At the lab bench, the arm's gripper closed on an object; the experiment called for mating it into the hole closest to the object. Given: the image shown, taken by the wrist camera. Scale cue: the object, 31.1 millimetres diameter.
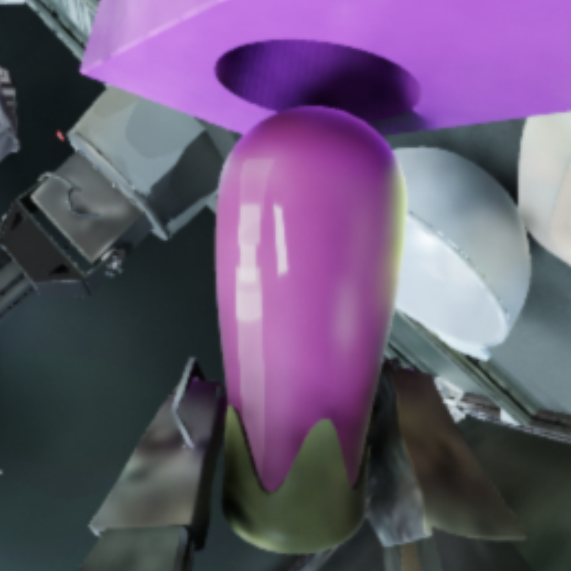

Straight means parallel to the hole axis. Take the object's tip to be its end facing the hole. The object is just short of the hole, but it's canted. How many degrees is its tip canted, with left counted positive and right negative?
+4°

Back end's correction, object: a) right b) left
b

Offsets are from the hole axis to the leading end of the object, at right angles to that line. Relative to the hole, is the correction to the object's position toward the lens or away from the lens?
Toward the lens

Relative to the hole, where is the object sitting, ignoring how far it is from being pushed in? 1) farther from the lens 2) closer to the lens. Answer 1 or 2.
1

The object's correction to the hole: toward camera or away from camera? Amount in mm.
Toward camera, 4.4 mm.
